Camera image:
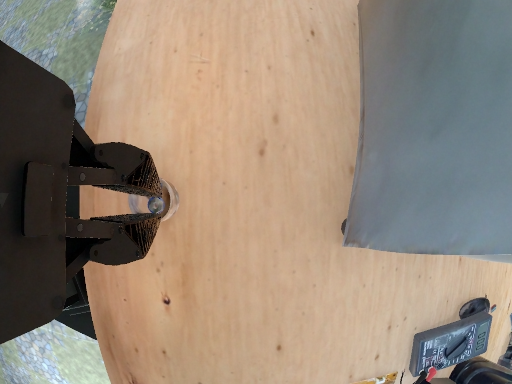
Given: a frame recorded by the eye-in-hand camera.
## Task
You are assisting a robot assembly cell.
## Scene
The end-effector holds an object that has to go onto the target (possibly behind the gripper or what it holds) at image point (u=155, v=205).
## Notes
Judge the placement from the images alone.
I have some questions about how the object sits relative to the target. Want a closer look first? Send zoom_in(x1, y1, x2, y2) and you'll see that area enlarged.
zoom_in(110, 180, 210, 280)
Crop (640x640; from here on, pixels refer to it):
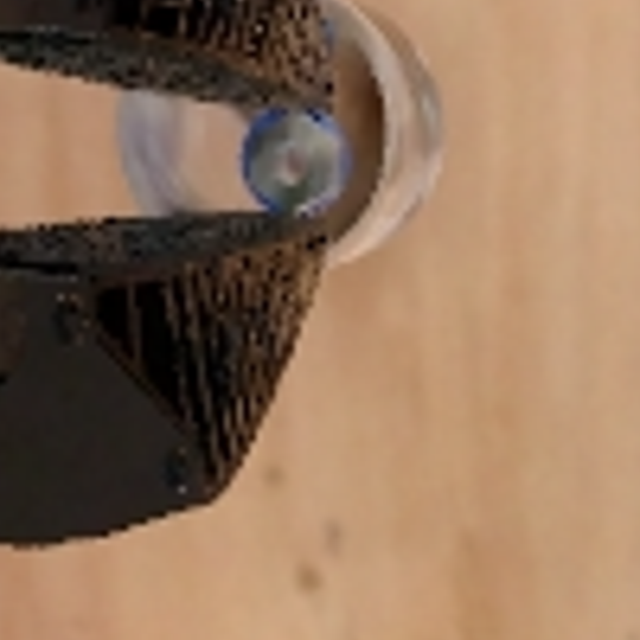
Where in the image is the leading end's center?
x=302, y=163
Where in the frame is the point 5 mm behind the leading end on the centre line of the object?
x=289, y=162
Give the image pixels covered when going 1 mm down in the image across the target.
7.0
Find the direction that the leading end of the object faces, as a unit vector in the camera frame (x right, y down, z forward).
[-0.07, 0.06, 1.00]
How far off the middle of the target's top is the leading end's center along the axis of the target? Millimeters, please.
Can't tell exactly from this far: roughly 10 to 34 mm. A closer look would help.
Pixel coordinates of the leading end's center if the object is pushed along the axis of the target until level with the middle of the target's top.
x=344, y=164
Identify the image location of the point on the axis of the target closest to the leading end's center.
x=243, y=158
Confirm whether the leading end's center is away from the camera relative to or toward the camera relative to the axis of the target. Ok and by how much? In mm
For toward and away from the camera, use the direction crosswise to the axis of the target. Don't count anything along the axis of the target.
toward, 8.5 mm
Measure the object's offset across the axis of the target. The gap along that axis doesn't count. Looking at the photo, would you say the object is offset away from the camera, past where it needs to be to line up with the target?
No
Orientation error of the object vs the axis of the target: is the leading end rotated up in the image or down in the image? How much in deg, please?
Can't tell exactly from this view: probably between 11.0 degrees up and 32.0 degrees down. A closer look or another angle would help.
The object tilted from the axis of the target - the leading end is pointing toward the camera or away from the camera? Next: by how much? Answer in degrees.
Hard to tell from this view: somewhere between 24.0 degrees toward and 23.0 degrees away. A closer look or another angle would help.
